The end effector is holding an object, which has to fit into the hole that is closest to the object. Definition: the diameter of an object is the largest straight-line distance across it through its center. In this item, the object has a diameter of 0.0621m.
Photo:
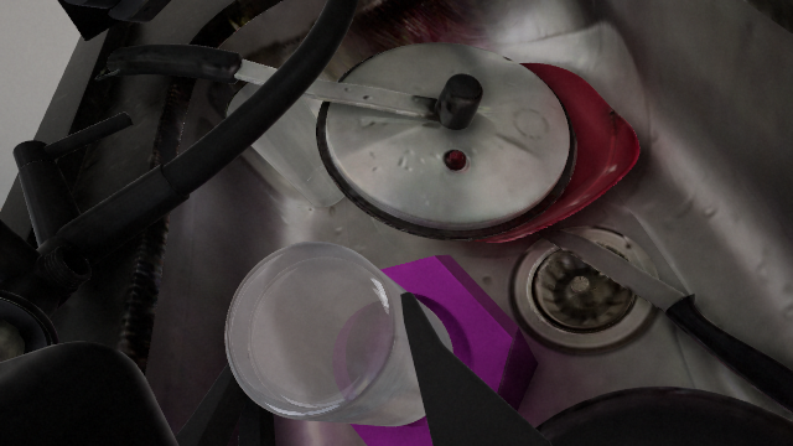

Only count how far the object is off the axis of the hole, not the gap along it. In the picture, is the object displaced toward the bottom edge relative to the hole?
No
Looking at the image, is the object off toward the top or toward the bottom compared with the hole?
It's off toward the top of the image.
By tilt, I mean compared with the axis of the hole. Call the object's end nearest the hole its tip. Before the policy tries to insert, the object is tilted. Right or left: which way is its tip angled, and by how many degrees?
Left, 10 degrees
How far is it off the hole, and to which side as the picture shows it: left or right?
5 mm to the left
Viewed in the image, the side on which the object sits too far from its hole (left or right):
Left
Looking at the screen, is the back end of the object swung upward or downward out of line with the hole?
upward
